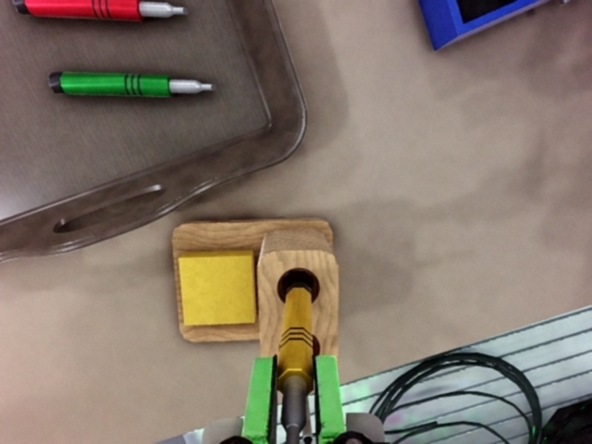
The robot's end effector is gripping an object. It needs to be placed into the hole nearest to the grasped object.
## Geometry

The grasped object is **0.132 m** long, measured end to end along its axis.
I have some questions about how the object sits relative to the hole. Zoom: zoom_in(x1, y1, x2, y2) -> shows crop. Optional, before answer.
zoom_in(240, 230, 340, 330)
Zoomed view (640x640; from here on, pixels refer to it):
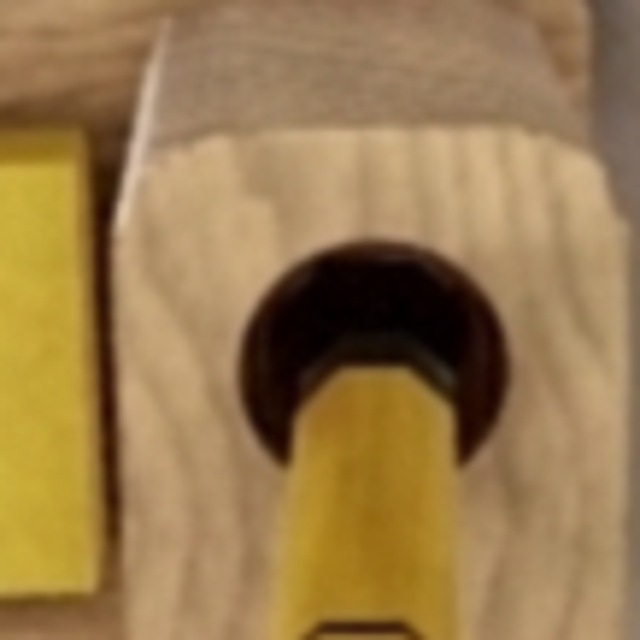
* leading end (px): (377, 398)
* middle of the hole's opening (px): (373, 371)
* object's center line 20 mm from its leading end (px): (372, 510)
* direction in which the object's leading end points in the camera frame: [0.03, -0.25, 0.97]
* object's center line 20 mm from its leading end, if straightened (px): (389, 497)
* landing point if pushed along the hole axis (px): (374, 368)
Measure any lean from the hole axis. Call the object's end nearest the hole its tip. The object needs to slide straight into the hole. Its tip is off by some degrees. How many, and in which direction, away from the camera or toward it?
3 degrees, toward the camera.
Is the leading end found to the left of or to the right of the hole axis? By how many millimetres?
0 mm
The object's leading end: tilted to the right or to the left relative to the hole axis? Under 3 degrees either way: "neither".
right
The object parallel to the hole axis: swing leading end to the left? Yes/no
yes
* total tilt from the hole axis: 5 degrees
